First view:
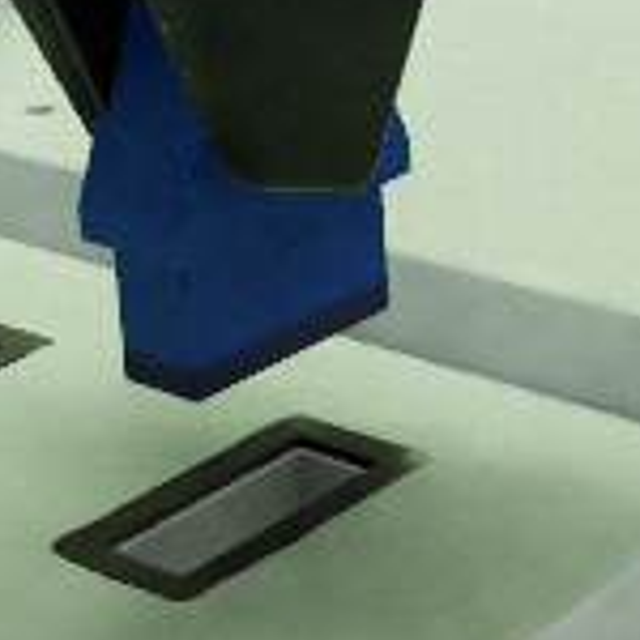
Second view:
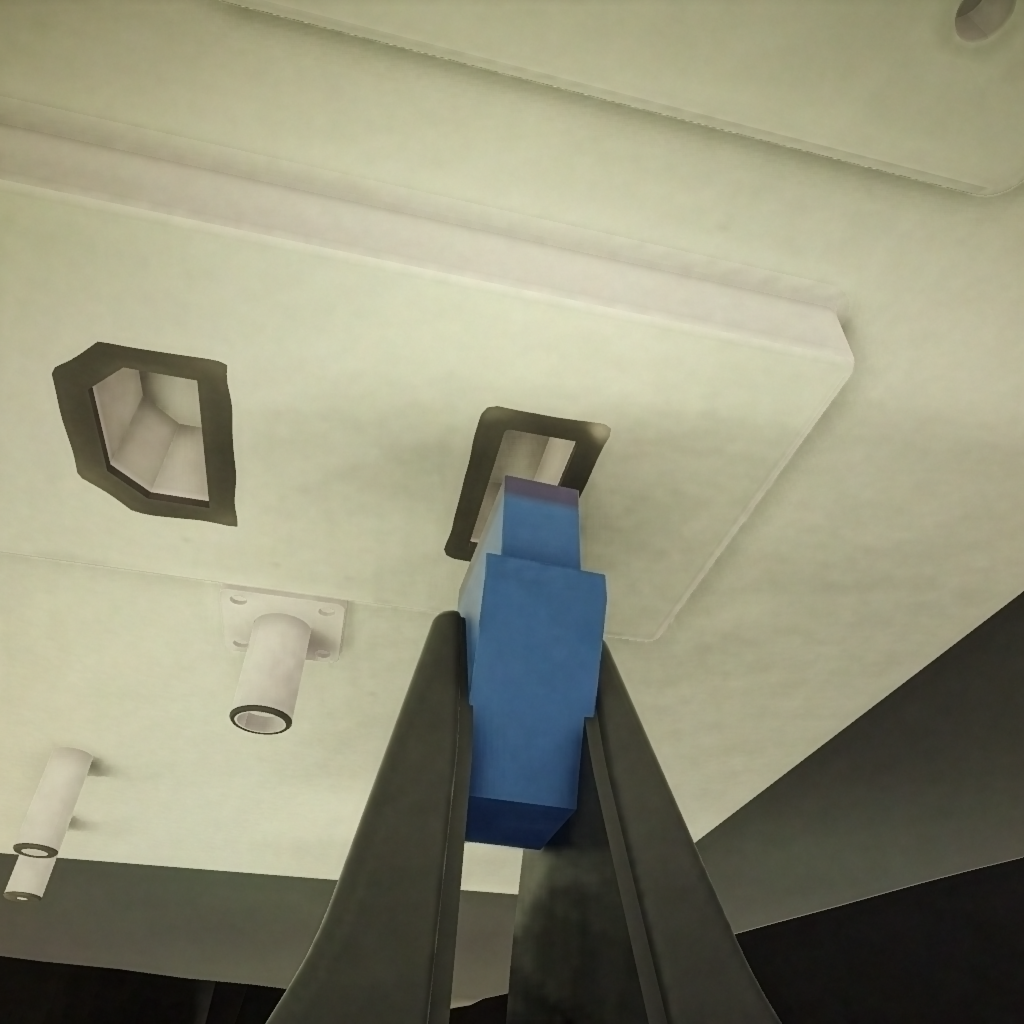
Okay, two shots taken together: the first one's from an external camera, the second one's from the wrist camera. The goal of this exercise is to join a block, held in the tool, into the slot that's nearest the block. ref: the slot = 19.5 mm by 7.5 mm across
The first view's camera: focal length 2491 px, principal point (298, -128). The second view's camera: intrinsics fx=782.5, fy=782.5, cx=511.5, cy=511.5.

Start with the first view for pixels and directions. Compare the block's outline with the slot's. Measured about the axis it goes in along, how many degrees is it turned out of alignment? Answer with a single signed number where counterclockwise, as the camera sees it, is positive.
-2 degrees
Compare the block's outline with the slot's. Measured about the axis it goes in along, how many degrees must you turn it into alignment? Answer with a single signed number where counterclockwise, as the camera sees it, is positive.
+2 degrees
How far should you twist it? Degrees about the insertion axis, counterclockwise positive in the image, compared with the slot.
+2
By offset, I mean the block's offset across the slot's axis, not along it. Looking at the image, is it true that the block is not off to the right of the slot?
No
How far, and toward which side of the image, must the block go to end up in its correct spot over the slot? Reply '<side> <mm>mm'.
left 1.7mm
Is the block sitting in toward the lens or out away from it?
out
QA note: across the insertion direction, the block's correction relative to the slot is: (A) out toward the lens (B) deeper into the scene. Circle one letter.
A
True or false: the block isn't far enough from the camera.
False
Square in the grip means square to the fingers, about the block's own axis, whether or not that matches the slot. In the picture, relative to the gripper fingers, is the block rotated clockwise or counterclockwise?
It's rotated clockwise.
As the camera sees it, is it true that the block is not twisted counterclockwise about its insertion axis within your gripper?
Yes
